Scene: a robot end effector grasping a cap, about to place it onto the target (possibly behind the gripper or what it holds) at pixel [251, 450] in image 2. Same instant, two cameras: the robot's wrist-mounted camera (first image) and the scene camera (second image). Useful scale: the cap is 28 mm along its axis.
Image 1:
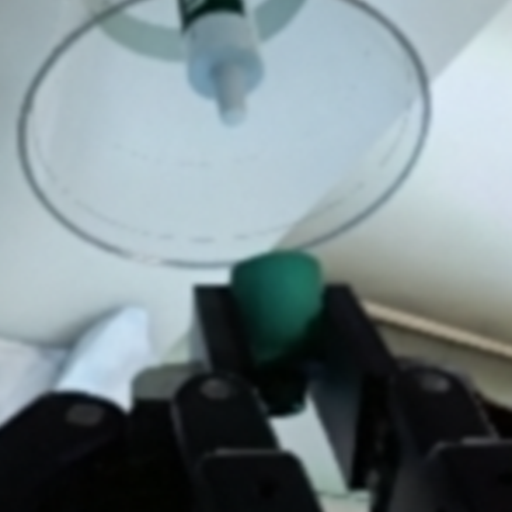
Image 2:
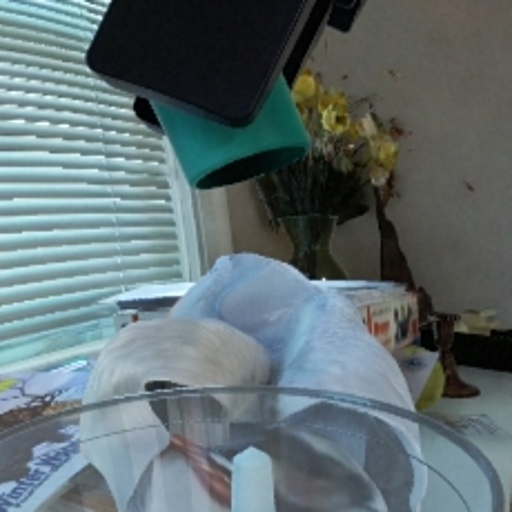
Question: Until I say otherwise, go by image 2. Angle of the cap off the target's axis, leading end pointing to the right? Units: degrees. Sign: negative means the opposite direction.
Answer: 13
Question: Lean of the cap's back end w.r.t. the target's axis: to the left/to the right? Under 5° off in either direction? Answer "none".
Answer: left
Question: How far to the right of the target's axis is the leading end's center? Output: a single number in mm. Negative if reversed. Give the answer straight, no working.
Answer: 3.4
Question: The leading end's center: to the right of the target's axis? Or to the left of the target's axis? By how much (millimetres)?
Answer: 3.4 mm right
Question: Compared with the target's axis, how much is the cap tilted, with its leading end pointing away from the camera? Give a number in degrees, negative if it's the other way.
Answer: -4
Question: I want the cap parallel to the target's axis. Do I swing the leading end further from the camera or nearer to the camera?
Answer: further
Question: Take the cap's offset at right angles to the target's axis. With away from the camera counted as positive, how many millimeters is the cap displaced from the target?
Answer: -2.0 mm
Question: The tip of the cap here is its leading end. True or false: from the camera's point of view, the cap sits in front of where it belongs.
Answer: True
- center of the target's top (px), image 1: [234, 122]
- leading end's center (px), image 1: [274, 267]
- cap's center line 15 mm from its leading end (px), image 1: [277, 344]
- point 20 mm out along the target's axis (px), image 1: [247, 191]
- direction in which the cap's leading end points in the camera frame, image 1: [0.05, -0.92, 0.39]
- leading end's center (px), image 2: [251, 170]
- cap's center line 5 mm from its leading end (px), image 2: [238, 138]
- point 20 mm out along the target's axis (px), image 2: [244, 321]
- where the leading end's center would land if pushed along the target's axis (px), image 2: [273, 454]
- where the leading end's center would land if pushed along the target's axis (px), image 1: [245, 110]
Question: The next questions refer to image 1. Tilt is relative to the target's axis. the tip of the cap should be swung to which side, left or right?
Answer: left
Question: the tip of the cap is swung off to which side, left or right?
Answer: right
